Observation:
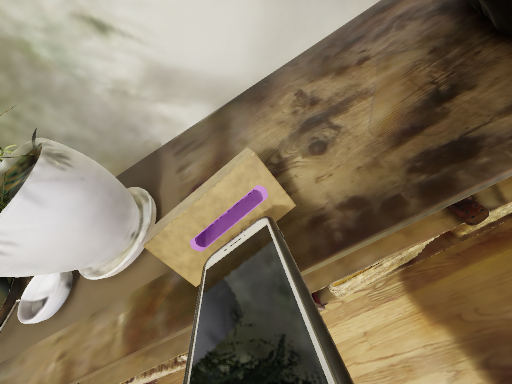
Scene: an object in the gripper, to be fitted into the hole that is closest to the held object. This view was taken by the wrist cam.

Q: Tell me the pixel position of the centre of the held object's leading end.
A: x=238, y=238
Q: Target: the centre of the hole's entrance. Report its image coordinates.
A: x=229, y=219
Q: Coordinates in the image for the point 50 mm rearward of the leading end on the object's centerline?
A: x=241, y=278
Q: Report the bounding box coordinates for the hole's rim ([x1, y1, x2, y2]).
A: [195, 189, 262, 246]
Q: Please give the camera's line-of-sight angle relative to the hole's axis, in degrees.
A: 26 degrees
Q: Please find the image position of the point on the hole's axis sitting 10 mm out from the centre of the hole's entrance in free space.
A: x=230, y=223
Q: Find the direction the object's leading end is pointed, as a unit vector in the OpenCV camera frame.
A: [-0.12, -0.30, 0.94]
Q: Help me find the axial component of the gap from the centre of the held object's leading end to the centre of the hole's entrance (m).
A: 0.0238 m
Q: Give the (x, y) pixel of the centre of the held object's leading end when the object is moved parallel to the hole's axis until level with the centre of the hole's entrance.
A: x=235, y=225
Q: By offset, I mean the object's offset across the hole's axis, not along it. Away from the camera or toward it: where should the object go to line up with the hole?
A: Toward it
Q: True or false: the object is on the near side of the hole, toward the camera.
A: False
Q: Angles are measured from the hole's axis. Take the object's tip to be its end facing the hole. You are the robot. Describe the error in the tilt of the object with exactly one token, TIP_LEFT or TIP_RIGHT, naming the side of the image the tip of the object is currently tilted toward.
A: TIP_RIGHT
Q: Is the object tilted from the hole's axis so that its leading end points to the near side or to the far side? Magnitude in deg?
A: Far side, 1 degree
